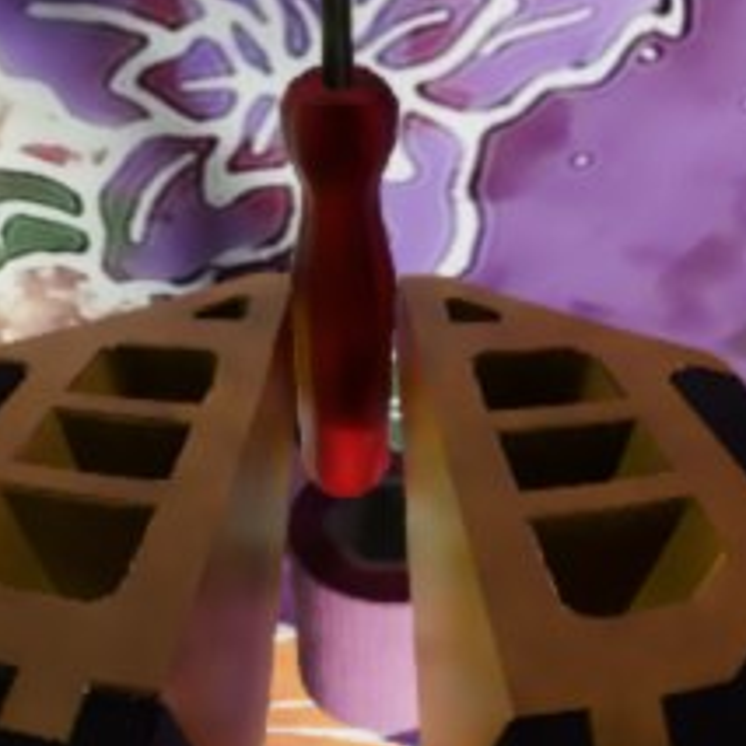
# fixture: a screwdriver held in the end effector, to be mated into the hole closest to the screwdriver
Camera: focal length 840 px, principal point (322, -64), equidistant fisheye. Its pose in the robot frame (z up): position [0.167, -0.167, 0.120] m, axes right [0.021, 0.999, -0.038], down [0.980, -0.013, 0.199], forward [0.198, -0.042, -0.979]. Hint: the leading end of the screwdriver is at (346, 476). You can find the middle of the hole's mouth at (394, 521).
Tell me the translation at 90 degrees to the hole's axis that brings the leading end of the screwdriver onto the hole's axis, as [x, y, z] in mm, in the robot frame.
[0.0, 6.2, 3.1]
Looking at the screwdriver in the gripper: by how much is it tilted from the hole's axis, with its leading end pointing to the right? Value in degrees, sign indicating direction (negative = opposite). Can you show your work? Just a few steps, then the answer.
Leading end at (346, 476)
50 mm back along its center line: (339, 157)
If it were straight, that would be at (342, 137)
The difference has a component of 1.7 px to the left
At about 10.25 px/mm, that's 1.7 / 10.25 = 0.2 mm
Its back end leans asin(0.2 / 50) = 0° that way
=> 0
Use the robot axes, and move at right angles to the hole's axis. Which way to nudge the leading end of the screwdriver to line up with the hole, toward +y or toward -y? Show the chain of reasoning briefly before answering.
Move to the right ≈ 6.3 mm, along [0.00, 1.00, 0.02]
Move further from the camera ≈ -2.9 mm, along [0.00, 0.02, -1.00]
y: 6.3 × 1.0 + -2.9 × 0.02 = 6.2 mm
=> +y
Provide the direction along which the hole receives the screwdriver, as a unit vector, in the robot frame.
[1.00, 0.00, 0.00]
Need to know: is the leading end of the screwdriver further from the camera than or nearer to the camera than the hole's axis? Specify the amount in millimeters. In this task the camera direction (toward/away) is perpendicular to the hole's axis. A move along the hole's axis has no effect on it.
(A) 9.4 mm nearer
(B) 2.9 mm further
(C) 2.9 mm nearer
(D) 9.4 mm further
B
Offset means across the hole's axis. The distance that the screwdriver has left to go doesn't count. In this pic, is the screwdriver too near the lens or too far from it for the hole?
Too far
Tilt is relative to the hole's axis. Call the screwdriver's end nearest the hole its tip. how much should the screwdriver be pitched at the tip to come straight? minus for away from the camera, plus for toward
+5°
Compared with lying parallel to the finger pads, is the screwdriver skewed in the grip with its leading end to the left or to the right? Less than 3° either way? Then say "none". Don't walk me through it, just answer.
none
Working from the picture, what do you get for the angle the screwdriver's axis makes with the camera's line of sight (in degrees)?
37
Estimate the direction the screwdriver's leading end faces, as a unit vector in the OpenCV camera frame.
[0.03, 0.96, 0.28]
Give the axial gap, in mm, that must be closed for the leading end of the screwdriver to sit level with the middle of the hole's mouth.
6.1 mm
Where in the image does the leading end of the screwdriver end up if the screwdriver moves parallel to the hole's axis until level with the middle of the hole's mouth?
(346, 505)
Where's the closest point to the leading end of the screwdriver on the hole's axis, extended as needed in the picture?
(396, 493)
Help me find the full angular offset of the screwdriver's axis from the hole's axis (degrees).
5
